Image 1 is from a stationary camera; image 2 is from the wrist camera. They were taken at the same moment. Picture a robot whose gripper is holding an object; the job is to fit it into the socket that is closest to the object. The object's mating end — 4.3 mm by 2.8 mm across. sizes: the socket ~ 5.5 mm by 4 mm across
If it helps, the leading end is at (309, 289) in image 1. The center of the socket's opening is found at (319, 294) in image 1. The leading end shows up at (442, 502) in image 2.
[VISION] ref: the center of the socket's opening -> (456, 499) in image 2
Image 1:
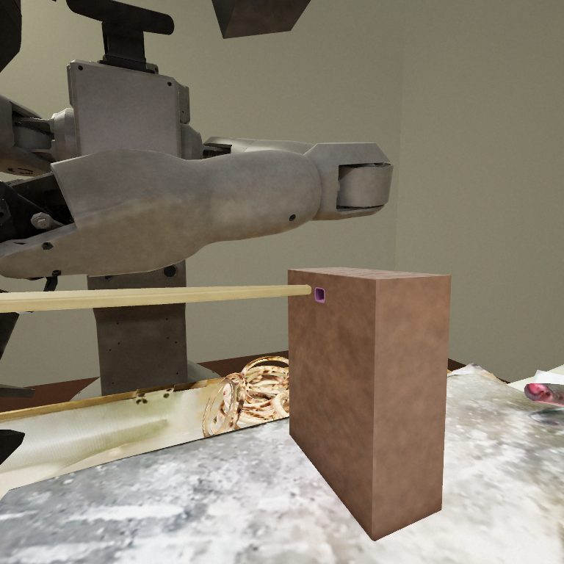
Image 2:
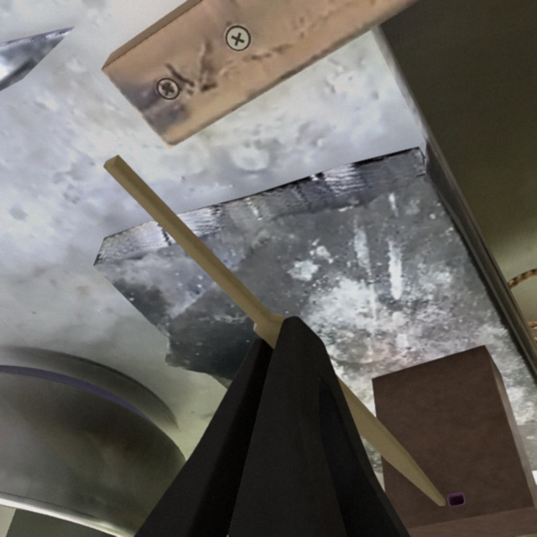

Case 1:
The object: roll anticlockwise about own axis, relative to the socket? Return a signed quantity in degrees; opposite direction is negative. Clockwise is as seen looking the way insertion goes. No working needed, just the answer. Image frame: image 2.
-7

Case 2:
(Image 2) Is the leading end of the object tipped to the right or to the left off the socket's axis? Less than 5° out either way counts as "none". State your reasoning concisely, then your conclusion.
Leading end at (442, 502)
50 mm back along its center line: (387, 446)
If it were straight, that would be at (386, 443)
The difference has a component of 0.5 px to the right
At about 3.12 px/mm, that's 0.5 / 3.12 = 0.2 mm
Its rear end leans asin(0.2 / 50) = 0° that way
Answer: none

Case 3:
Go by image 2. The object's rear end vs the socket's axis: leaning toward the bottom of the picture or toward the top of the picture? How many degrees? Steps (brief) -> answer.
Leading end at (442, 502)
50 mm back along its center line: (387, 446)
If it were straight, that would be at (386, 443)
The difference has a component of 3.3 px toward the bottom of the picture
At about 3.03 px/mm, that's 3.3 / 3.03 = 1.1 mm
Its rear end leans asin(1.1 / 50) = 1° that way, so its leading end points toward the top of the picture
Answer: Down, 1°

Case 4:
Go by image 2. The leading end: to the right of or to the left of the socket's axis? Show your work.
Leading end at (442, 502), socket at (456, 499)
Gap along the axis ≈ 5.8 mm
Pushed straight in, it lands at (447, 508)
Its miss has a component of 10.6 px to the left
Scale that way ≈ 2.7 px/mm
Offset = 10.6 / 2.7 = 3.9 mm
Answer: Left

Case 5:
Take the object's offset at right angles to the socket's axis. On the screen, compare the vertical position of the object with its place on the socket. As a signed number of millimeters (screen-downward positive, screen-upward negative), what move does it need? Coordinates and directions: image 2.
-2.4 mm

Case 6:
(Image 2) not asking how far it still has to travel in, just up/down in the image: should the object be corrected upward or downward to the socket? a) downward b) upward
b

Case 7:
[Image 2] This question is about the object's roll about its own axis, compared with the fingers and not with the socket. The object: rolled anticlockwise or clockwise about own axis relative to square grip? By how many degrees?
Clockwise, 5°

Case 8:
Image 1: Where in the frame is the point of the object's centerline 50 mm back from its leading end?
(126, 297)

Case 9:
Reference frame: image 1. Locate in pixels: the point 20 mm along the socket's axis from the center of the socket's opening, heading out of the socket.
(261, 299)

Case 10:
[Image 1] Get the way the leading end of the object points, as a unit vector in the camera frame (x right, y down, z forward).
[0.92, -0.03, 0.39]

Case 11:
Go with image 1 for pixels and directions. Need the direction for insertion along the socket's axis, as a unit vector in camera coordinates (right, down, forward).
[0.92, -0.05, 0.39]

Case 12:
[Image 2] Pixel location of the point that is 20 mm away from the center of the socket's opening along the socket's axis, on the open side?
(437, 478)

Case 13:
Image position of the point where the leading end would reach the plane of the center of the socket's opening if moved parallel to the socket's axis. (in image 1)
(325, 288)

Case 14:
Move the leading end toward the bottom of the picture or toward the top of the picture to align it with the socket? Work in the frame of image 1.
Down

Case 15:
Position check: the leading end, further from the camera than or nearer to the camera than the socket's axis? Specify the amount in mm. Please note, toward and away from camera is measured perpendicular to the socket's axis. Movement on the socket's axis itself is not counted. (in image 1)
Nearer, 4.1 mm
